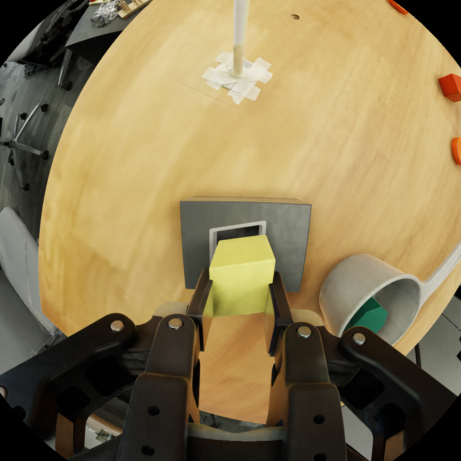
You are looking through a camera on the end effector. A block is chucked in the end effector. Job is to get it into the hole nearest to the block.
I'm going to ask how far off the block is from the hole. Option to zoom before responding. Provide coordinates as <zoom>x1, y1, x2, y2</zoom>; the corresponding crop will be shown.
<zoom>190, 200, 300, 310</zoom>
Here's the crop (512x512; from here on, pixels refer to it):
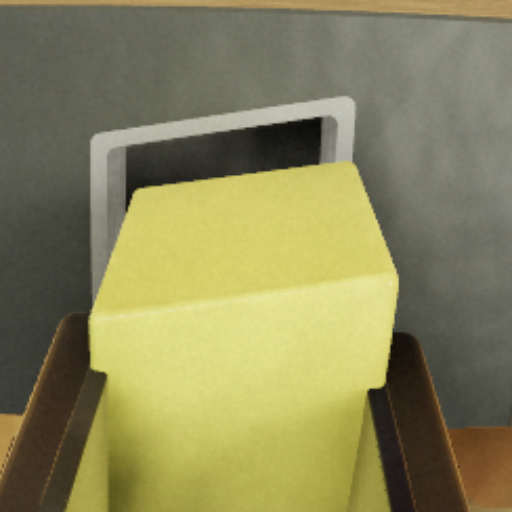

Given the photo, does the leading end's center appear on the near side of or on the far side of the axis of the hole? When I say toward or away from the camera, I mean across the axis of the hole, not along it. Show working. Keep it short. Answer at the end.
Leading end at (240, 274), hole at (218, 241)
Gap along the axis ≈ 3.9 mm
Pushed straight in, it lands at (240, 262)
Its miss has a component of 20.2 px to the far side
Scale that way ≈ 6.97 px/mm
Offset = 20.2 / 6.97 = 2.9 mm
Answer: Far side

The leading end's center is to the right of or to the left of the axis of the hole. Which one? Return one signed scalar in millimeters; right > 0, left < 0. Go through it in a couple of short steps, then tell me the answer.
Leading end at (240, 274), hole at (218, 241)
Gap along the axis ≈ 3.9 mm
Pushed straight in, it lands at (240, 262)
Its miss has a component of 23.5 px right
Scale that way ≈ 7.56 px/mm
Offset = 23.5 / 7.56 = 3.1 mm
Answer: 3.1

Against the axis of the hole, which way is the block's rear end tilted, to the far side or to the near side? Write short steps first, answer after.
If it were straight, the block would be seen about 23° from end-on
It's seen about 26° from end-on
Its rear end leans 26 - 23 = 3° to the far side, so its leading end points to the near side
Answer: Far side
